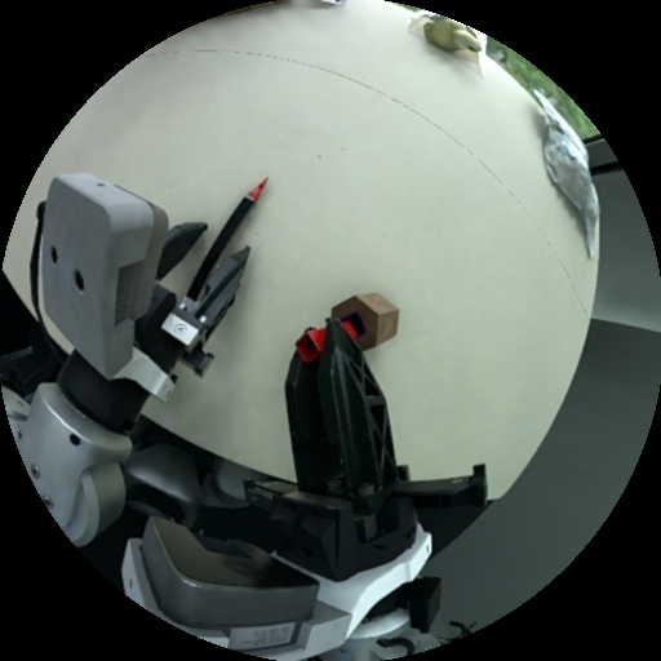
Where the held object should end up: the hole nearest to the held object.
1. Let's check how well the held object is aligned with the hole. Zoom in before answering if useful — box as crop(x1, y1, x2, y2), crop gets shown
crop(260, 250, 390, 380)
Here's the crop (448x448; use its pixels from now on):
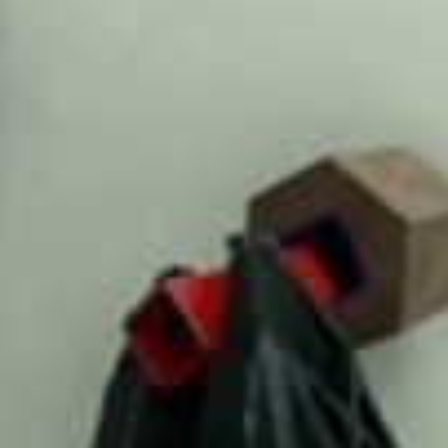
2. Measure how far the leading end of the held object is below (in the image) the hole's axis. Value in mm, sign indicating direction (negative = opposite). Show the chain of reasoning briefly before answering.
Leading end at [302, 286], hole at [320, 263]
Gap along the axis ≈ 7.2 mm
Pushed straight in, it lands at [323, 279]
Its miss has a component of 15.8 px toward the bottom of the picture
Scale that way ≈ 6.05 px/mm
Offset = 15.8 / 6.05 = 2.6 mm
Answer: 2.6
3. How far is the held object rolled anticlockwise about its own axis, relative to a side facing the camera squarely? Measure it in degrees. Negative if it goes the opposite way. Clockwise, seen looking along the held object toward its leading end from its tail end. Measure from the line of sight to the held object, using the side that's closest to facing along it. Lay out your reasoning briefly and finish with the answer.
Across its leading end, its midline runs from [285, 259] to [318, 313]
Square to the camera, that would run from [291, 256] to [312, 316]
So it's rolled about 14° anticlockwise
Answer: 14
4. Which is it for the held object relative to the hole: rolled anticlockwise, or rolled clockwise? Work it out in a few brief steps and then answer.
Across its leading end, its midline runs from [285, 259] to [318, 313]
Matched to the hole, that would run from [289, 257] to [314, 315]
So it's rolled about 11° anticlockwise
Answer: Anticlockwise
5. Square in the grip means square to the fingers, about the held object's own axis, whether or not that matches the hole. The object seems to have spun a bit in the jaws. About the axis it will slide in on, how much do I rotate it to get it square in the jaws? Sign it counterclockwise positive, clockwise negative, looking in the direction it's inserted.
-12°
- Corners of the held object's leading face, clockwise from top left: [264, 276], [307, 242], [341, 297], [297, 328]
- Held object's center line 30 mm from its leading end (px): [186, 328]
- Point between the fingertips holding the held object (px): [211, 253]
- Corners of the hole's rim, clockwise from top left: [278, 242], [336, 214], [365, 285], [305, 310]
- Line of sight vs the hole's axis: 30 degrees
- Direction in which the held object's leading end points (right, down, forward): [0.55, -0.17, 0.81]
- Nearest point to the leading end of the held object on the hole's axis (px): [298, 270]
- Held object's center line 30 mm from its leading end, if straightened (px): [184, 325]
